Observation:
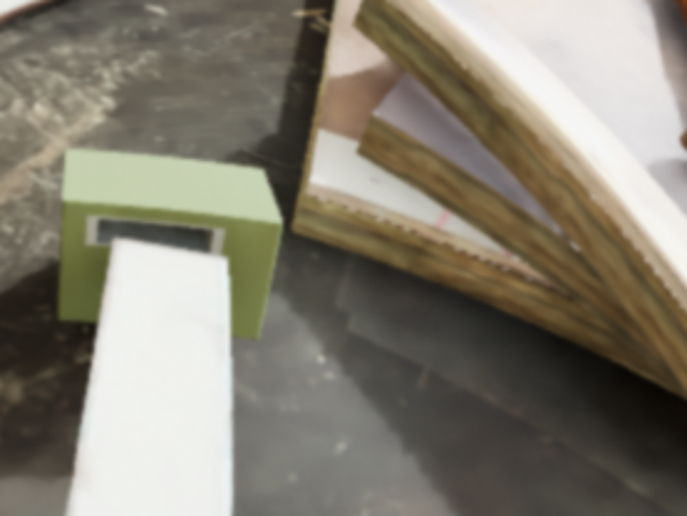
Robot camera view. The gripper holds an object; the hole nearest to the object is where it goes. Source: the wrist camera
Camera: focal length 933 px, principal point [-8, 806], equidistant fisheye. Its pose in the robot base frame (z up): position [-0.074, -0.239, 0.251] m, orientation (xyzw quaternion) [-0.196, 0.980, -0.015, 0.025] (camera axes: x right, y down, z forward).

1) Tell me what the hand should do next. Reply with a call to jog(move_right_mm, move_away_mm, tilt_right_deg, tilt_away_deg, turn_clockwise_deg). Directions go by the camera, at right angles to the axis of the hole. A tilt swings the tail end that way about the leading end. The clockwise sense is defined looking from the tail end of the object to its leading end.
jog(-2.8, -0.4, 5, 0, -3)
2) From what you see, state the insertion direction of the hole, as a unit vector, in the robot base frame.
[0.28, -0.85, -0.45]
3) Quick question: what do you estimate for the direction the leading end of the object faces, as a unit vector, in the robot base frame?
[0.21, -0.88, -0.42]
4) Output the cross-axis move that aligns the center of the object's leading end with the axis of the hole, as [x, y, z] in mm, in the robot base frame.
[2.7, 1.0, -0.1]
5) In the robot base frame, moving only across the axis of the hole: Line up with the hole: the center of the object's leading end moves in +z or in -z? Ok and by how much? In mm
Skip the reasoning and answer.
-z, 0.1 mm
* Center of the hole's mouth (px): [155, 235]
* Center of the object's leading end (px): [169, 256]
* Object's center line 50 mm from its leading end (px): [161, 369]
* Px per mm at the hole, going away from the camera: 3.4
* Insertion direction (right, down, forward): [0.09, -0.87, 0.48]
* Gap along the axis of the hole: 11.7 mm
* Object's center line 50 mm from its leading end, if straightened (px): [182, 367]
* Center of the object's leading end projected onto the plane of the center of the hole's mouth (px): [166, 236]
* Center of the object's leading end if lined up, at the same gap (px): [157, 256]
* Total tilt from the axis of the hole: 5 degrees
